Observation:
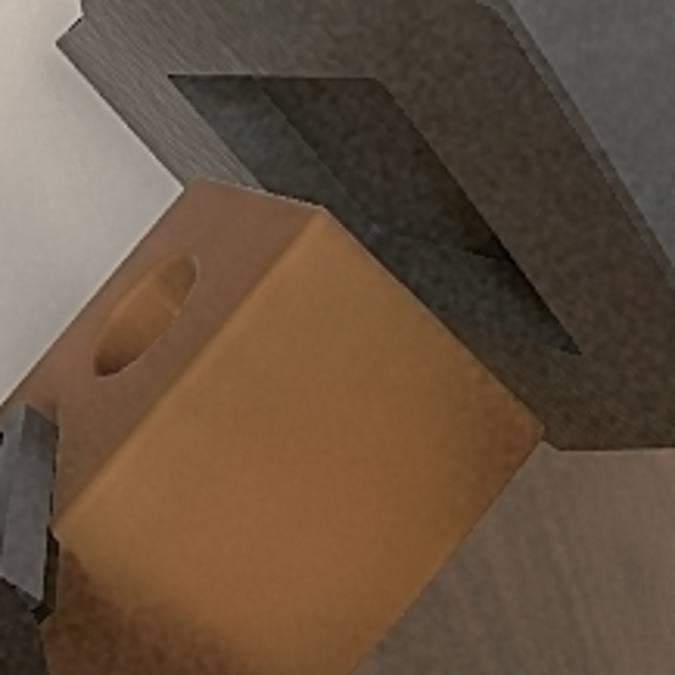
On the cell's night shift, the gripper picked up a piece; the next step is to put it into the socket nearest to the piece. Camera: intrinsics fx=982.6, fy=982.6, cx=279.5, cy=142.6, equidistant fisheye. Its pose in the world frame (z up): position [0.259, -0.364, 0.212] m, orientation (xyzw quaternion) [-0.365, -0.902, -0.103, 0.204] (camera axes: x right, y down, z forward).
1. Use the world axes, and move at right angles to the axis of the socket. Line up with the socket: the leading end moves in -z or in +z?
+z
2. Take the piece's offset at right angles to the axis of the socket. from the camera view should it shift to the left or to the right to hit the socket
to the left
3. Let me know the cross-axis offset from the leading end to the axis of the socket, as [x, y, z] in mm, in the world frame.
[0.0, -11.7, 6.1]
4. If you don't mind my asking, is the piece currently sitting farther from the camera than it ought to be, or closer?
farther
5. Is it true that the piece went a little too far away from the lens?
Yes
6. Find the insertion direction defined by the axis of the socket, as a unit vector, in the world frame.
[-1.00, 0.00, 0.00]
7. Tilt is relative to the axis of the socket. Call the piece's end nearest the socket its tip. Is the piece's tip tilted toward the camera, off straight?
Yes.
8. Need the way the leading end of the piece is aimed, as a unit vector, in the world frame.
[-1.00, -0.05, 0.08]
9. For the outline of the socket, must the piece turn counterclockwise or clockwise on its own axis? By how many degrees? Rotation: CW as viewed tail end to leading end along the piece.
Clockwise, 7.3 deg
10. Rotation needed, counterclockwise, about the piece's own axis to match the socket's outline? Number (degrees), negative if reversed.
-7.3
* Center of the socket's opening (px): (354, 202)
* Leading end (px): (355, 287)
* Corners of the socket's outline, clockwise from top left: (164, 74), (378, 77), (585, 358), (339, 275)
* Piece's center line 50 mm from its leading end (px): (111, 563)
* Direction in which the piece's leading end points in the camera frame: [0.65, -0.73, 0.20]
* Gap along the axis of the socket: 6 mm
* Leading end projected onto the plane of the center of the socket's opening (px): (381, 257)
